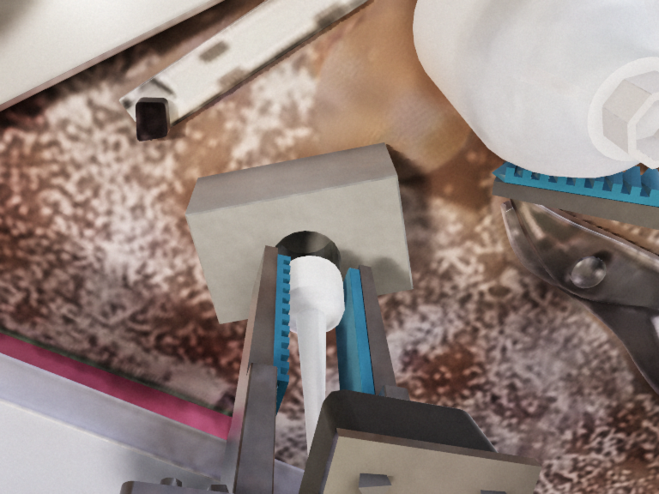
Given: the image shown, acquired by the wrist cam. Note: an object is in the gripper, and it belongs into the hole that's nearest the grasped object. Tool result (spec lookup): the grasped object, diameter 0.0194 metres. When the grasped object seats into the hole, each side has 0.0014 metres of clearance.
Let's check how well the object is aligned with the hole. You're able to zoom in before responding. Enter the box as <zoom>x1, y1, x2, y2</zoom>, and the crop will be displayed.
<zoom>70, 140, 410, 480</zoom>
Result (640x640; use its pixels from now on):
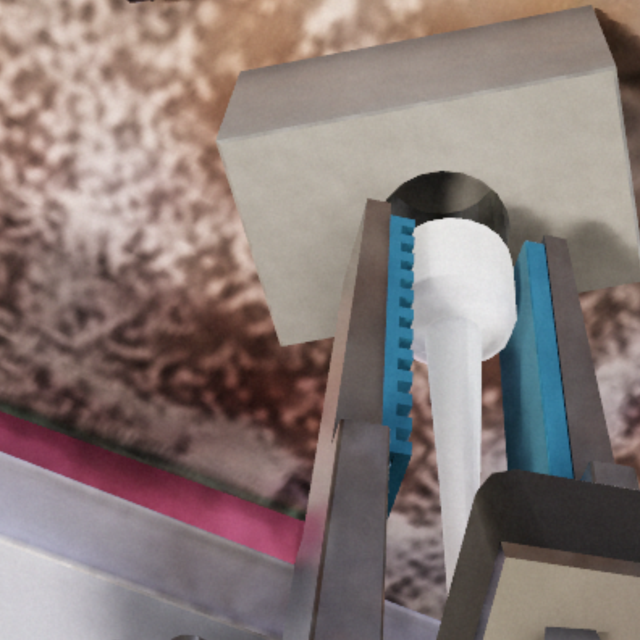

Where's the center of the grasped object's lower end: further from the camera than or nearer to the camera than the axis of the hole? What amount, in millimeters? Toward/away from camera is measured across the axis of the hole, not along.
2.0 mm nearer

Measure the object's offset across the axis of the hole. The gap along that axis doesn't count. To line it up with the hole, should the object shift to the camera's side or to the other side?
the other side

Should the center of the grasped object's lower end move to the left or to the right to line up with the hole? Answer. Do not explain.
Left

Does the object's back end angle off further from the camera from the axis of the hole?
Yes

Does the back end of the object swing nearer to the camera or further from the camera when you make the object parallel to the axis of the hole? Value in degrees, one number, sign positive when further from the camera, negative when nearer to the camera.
-10
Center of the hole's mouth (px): [443, 230]
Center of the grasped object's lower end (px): [450, 265]
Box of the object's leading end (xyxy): [388, 217, 511, 310]
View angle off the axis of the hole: 29°
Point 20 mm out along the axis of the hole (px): [446, 293]
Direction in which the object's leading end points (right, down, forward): [-0.05, -0.61, 0.79]
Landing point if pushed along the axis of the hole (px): [448, 220]
